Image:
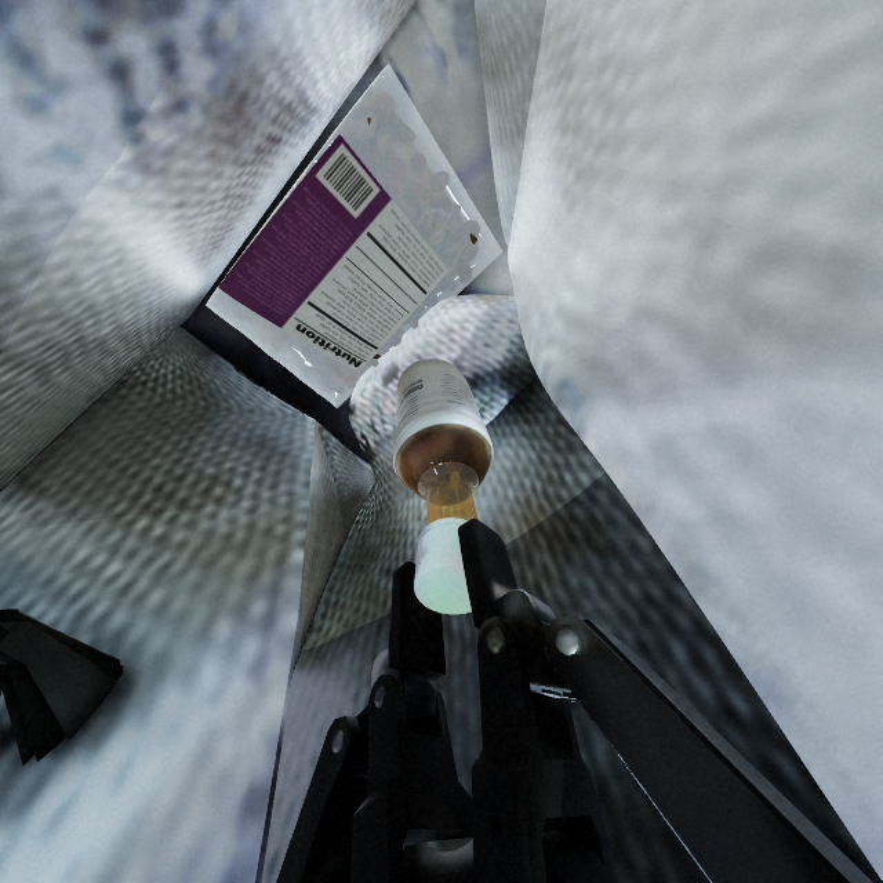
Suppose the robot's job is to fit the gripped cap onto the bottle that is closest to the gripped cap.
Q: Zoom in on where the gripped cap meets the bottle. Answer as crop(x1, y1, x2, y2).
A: crop(380, 480, 520, 620)
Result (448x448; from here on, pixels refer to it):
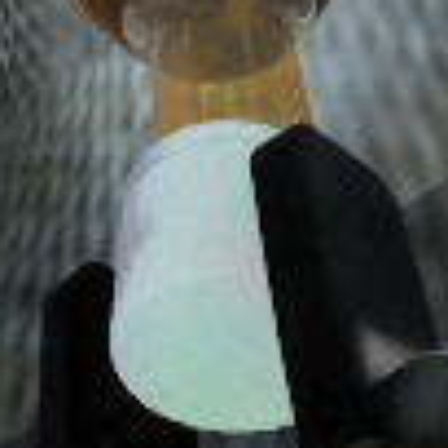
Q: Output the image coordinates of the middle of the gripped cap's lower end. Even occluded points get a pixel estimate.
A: (230, 201)
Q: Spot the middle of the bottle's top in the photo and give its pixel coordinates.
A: (241, 166)
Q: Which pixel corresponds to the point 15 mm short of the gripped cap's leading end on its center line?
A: (233, 295)
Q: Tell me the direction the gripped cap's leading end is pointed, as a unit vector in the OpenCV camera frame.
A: [0.00, -0.50, 0.87]
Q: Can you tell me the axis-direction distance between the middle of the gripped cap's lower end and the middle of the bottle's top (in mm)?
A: 8.4 mm
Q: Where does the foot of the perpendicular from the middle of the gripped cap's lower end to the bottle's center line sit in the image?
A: (248, 215)
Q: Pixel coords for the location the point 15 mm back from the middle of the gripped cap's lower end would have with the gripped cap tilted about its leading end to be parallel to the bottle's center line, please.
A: (243, 301)
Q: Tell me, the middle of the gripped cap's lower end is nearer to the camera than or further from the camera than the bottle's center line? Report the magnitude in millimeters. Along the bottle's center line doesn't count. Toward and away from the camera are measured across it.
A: Nearer, 3.9 mm
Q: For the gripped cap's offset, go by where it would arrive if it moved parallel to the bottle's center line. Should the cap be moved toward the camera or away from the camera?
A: away from the camera
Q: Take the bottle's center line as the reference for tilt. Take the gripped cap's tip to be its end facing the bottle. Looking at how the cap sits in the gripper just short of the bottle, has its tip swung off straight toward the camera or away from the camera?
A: Its tip has swung 6° away from the camera.
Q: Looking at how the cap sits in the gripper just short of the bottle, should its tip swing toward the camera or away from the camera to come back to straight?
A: Its tip should swing 6° toward the camera.
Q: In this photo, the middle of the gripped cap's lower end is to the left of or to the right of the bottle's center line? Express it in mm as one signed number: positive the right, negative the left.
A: -2.3
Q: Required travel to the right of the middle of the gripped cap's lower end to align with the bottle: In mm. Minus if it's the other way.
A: 2.3
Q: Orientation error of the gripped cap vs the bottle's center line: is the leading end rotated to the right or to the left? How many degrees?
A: Right, 4 deg
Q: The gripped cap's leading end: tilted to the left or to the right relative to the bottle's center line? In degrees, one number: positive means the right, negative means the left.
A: 4
